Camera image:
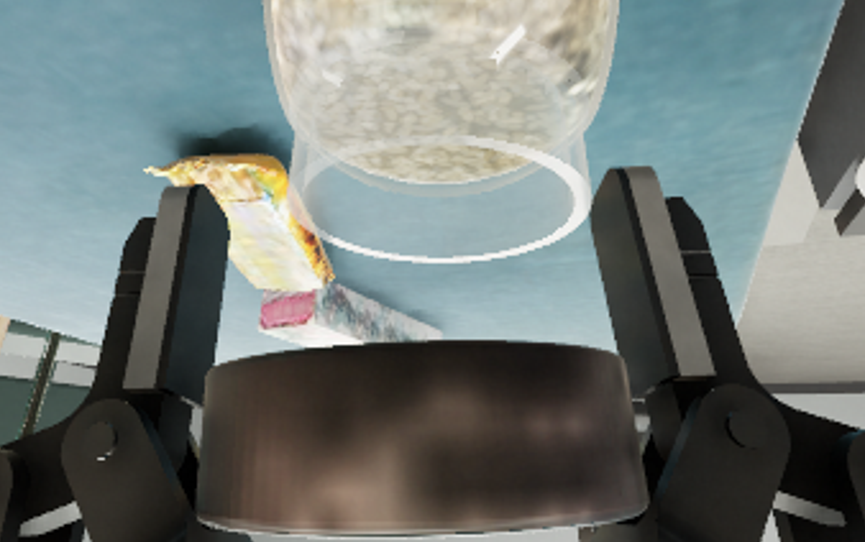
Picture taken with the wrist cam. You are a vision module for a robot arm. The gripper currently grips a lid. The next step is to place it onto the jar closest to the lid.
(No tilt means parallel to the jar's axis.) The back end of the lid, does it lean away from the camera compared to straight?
Yes

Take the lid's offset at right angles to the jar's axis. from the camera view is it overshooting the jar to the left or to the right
to the left

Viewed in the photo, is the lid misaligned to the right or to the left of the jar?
Left

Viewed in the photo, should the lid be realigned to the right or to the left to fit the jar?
Right

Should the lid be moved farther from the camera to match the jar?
Yes

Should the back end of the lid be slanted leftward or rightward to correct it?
It should be slanted leftward.

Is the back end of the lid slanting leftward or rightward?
It slants rightward.

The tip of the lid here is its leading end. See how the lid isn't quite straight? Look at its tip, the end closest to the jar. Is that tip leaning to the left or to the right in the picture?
Left
